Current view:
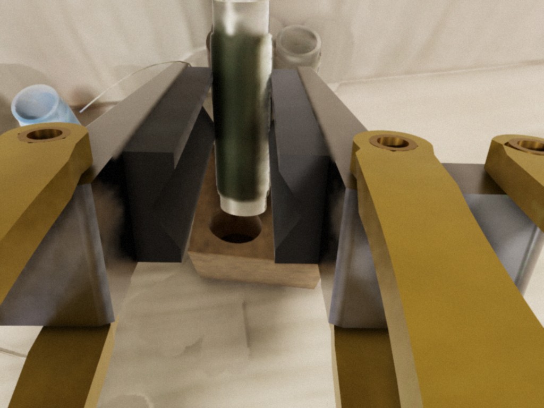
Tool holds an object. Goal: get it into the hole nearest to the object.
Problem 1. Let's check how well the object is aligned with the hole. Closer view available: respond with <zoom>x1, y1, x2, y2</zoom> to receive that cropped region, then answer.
<zoom>50, 0, 380, 330</zoom>
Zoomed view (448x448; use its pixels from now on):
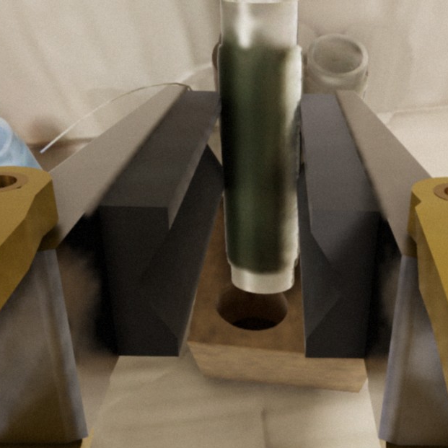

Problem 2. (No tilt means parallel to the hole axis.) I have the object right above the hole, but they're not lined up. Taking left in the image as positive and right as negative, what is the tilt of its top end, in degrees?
-4°

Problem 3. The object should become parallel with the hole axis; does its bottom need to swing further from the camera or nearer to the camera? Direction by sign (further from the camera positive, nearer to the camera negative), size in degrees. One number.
36

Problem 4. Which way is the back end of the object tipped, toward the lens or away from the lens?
Away from the lens

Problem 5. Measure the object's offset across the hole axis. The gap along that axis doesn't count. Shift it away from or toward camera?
Toward

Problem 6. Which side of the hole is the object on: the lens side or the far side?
the far side

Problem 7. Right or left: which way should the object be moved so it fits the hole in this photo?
left

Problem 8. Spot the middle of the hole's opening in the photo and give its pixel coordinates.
(251, 303)

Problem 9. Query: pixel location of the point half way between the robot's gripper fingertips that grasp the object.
(260, 141)

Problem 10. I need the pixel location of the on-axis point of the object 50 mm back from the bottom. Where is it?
(260, 67)

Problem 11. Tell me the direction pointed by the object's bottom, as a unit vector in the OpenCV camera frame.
[-0.02, 0.86, 0.51]

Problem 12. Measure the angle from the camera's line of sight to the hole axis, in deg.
21°

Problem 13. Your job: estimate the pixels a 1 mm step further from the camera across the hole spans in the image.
3.8

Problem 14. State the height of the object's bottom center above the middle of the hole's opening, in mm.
4.2 mm

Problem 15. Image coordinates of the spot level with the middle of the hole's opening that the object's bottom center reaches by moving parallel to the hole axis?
(263, 287)

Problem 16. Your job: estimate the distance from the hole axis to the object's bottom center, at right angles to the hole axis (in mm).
5.2 mm
